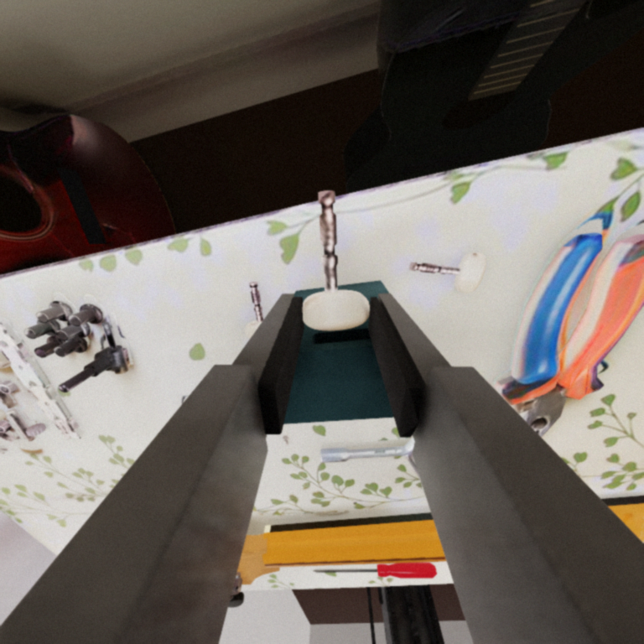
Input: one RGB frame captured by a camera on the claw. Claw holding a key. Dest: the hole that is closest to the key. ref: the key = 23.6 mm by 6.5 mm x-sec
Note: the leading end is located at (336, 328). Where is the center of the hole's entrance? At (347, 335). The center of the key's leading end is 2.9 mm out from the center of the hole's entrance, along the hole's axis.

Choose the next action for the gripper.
Swing the key's tail end 4.0° to the left and 4.9° nearer to the camera, pivoting on its leading end. Turn it 8.0° clockwise, as seen from its tail end. Shift the key 0.35 cm to the right. Then guide it straight in.
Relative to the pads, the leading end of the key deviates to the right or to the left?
Right
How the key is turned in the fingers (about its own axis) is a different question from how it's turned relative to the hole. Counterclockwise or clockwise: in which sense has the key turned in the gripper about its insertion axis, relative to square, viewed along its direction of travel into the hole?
Counterclockwise
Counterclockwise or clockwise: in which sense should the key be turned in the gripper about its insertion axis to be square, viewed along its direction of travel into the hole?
Clockwise
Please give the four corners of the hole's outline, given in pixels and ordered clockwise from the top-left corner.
(313, 333), (381, 326), (385, 337), (311, 344)
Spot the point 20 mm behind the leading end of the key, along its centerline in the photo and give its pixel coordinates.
(333, 272)
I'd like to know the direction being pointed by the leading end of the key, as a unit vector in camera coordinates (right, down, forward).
[0.07, 0.95, 0.31]
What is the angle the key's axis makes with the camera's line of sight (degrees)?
69.9
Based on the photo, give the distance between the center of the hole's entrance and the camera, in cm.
8.8 cm
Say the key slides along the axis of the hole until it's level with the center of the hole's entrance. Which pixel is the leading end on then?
(337, 335)
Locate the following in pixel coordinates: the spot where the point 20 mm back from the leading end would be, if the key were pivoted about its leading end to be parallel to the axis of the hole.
(329, 273)
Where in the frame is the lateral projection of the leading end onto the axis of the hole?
(346, 328)
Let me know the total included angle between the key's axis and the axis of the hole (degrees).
6.4
